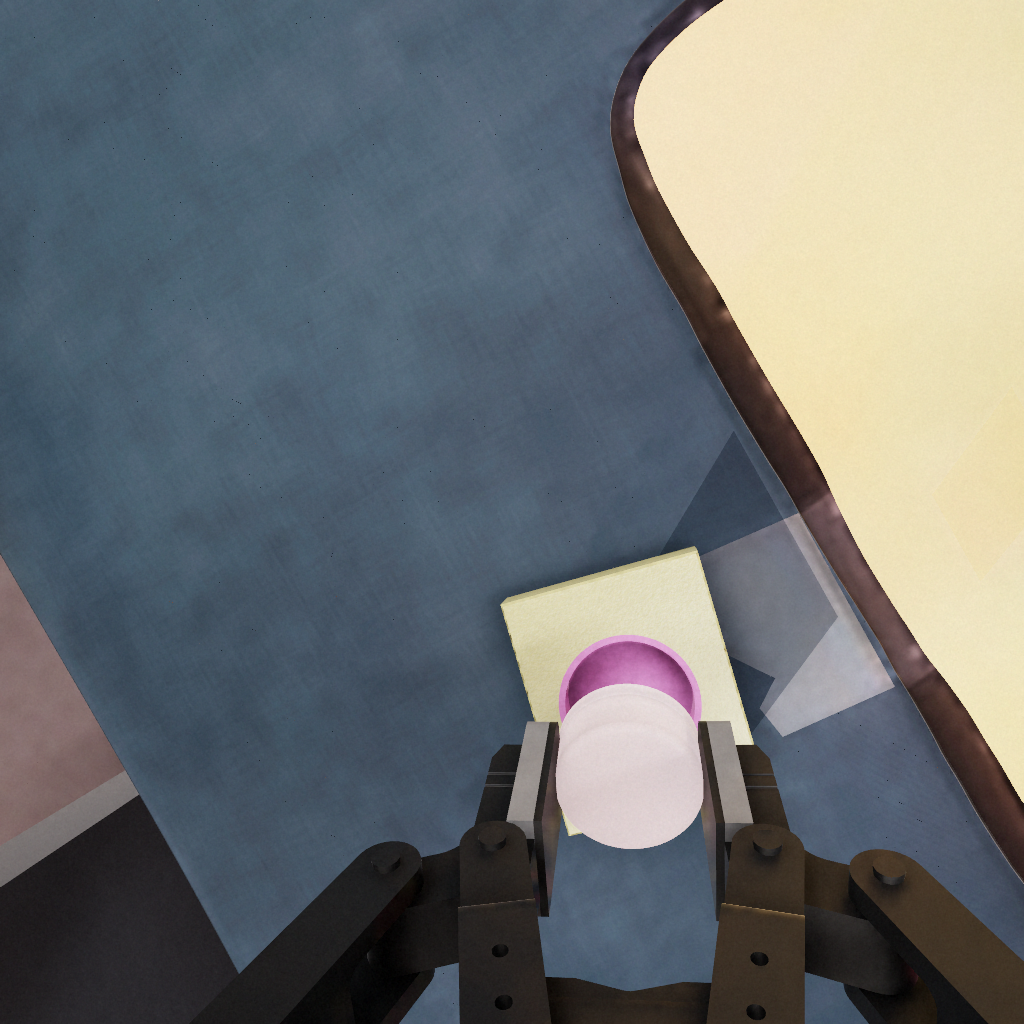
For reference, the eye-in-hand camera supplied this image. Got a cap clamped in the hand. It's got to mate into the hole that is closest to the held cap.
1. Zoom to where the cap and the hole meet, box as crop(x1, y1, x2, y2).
crop(440, 560, 750, 870)
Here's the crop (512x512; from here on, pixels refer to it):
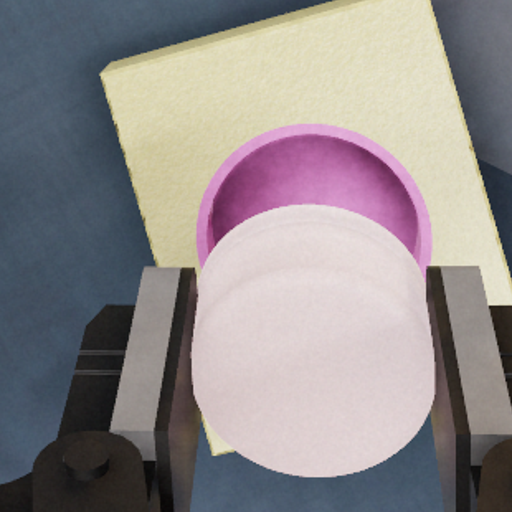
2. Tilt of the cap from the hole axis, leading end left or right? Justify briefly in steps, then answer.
Leading end at x=311, y=305
10 mm back along its center line: x=311, y=348
If it were straight, that would be at x=310, y=329
The difference has a component of 2.4 px right
At about 7.63 px/mm, that's 2.4 / 7.63 = 0.3 mm
Its back end leans asin(0.3 / 10) = 2° that way, so its leading end points left
Answer: left
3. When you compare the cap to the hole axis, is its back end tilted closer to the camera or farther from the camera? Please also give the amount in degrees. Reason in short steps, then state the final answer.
If it were straight, the cap would be seen about 18° from end-on
It's seen about 34° from end-on
Its back end leans 34 - 18 = 16° farther from the camera, so its leading end points closer to the camera
Answer: farther, 16°
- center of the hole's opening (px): x=312, y=239
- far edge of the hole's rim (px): x=307, y=343
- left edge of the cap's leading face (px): x=196, y=297
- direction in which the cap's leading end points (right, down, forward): [0.12, -0.33, 0.94]
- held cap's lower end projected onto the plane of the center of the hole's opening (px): x=314, y=237
